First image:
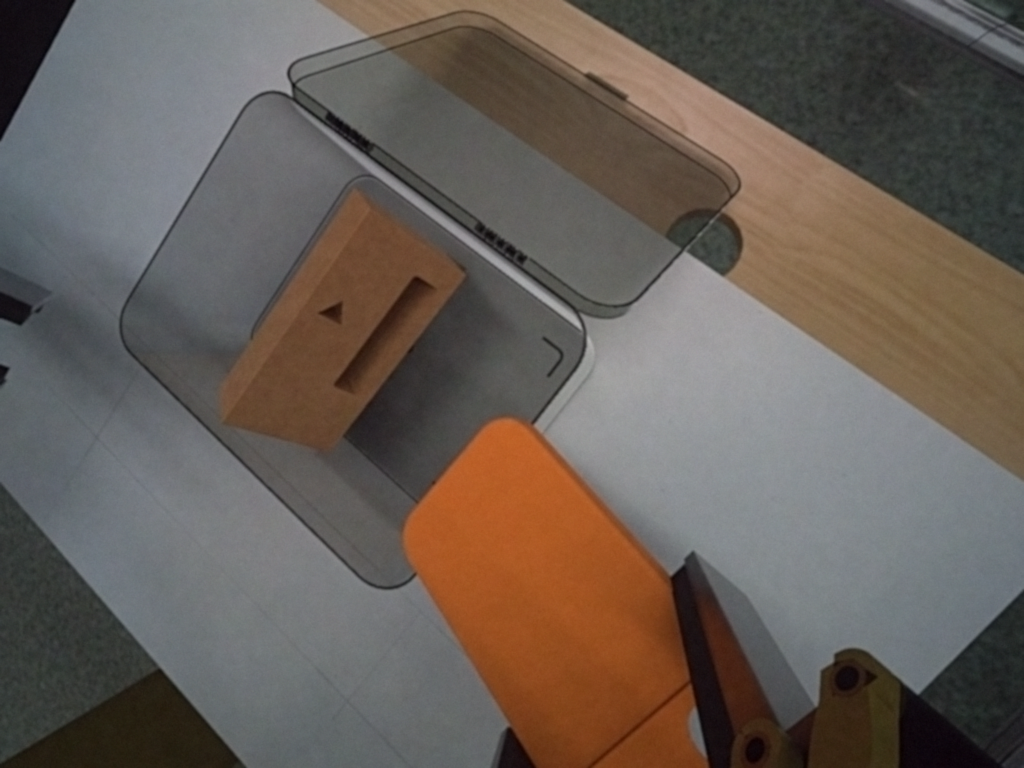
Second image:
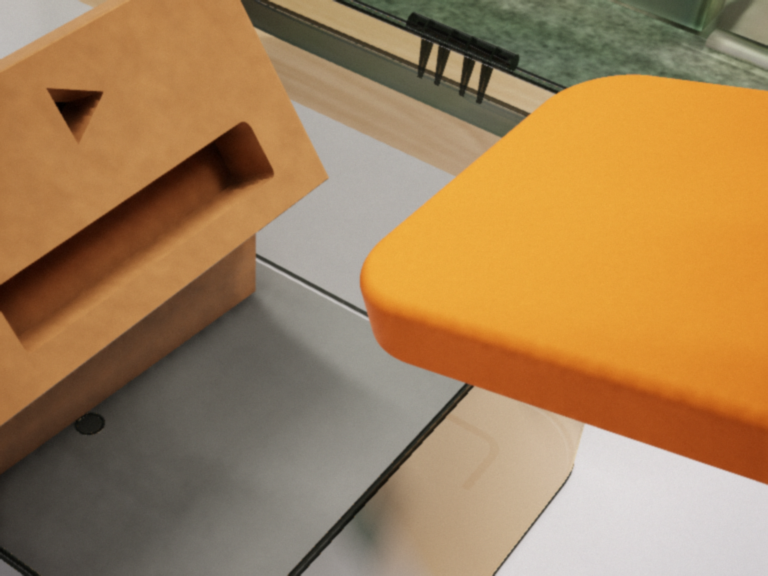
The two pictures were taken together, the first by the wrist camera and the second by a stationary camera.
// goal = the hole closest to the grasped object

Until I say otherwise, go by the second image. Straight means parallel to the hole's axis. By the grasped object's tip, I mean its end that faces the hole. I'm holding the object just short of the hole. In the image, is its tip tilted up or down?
Up

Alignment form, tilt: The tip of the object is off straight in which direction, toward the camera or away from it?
The tip is off straight by 7° toward the camera.

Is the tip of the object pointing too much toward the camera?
Yes
